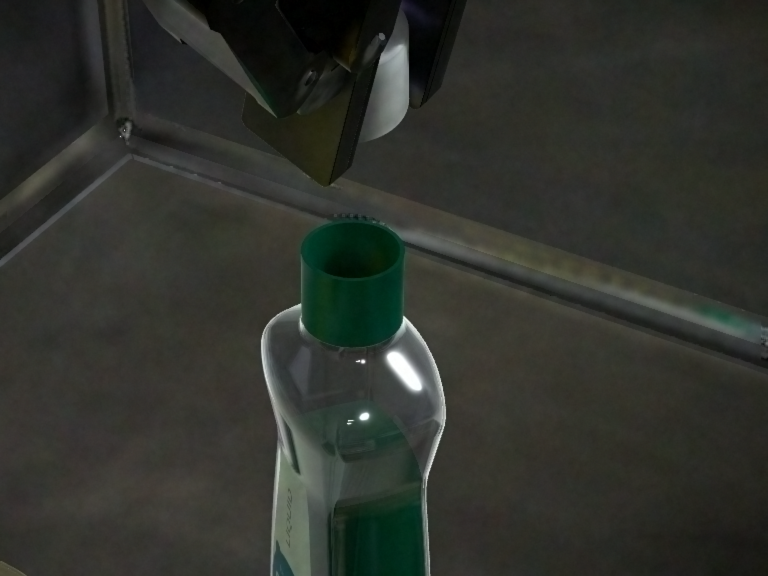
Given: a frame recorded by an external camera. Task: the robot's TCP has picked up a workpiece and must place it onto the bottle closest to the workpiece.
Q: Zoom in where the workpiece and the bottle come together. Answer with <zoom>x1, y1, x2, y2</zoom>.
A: <zoom>170, 0, 550, 380</zoom>
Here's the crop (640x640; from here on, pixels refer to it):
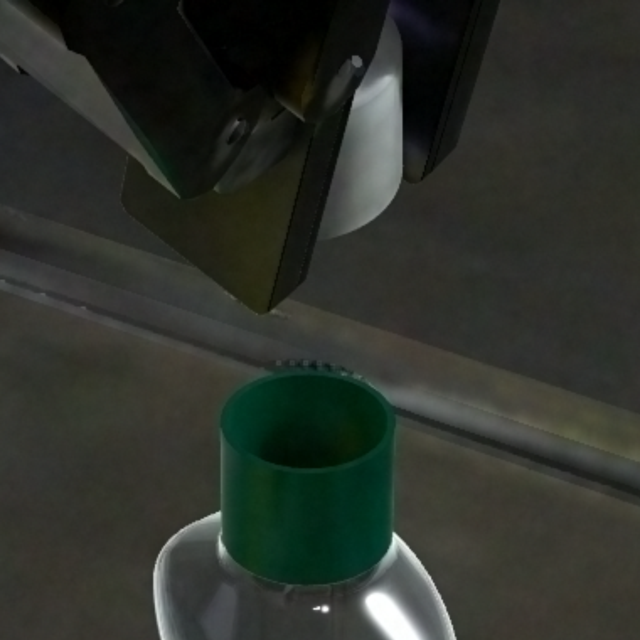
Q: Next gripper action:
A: Swing the workpiece's tail end 12° away from the viewer, pivoting on its leading end. Shift the workpiece 0.0013 m to the right and 0.0028 m toward the viewer. Then guide it straight on.
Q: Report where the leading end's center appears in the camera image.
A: [298, 169]
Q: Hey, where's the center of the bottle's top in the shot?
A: [308, 420]
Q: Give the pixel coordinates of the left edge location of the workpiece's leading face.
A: [194, 169]
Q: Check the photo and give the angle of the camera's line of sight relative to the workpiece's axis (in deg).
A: 46°
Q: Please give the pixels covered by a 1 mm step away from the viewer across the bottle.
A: 5.1
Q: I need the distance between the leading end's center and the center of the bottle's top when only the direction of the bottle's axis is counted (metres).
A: 0.0321 m
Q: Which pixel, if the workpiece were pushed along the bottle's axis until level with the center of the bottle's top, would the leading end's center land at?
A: [296, 406]
